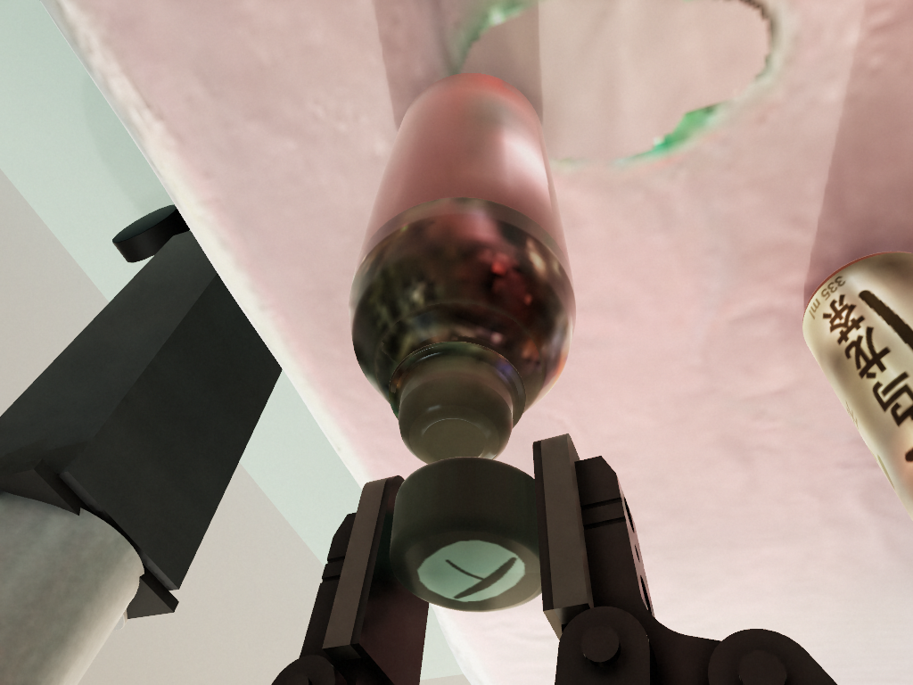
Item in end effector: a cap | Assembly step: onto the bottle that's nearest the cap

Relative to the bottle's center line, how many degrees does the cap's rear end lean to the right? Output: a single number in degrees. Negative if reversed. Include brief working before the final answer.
Leading end at [473, 502]
10 mm back along its center line: [471, 547]
If it were straight, that would be at [470, 546]
The difference has a component of 0.9 px to the right
At about 5.56 px/mm, that's 0.9 / 5.56 = 0.2 mm
Its rear end leans asin(0.2 / 10) = 1° that way, so its leading end points to the left
So: 1
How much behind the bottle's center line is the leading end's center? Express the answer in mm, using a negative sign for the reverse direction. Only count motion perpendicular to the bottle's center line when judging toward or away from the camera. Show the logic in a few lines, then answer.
Leading end at [473, 502], bottle at [453, 441]
Gap along the axis ≈ 19.2 mm
Pushed straight on, it lands at [477, 433]
Its miss has a component of 10.3 px toward the viewer
Scale that way ≈ 3.33 px/mm
Offset = 10.3 / 3.33 = 3.1 mm
So: -3.1
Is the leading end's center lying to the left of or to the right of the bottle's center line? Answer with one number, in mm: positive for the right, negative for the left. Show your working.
Leading end at [473, 502], bottle at [453, 441]
Gap along the axis ≈ 19.2 mm
Pushed straight on, it lands at [477, 433]
Its miss has a component of 23.4 px to the right
Scale that way ≈ 4.58 px/mm
Offset = 23.4 / 4.58 = 5.1 mm
So: 5.1
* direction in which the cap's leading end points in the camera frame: [0.06, -0.60, 0.80]
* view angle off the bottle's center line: 44°
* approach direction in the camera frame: [0.07, -0.58, 0.81]
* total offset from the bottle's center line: 6.0 mm
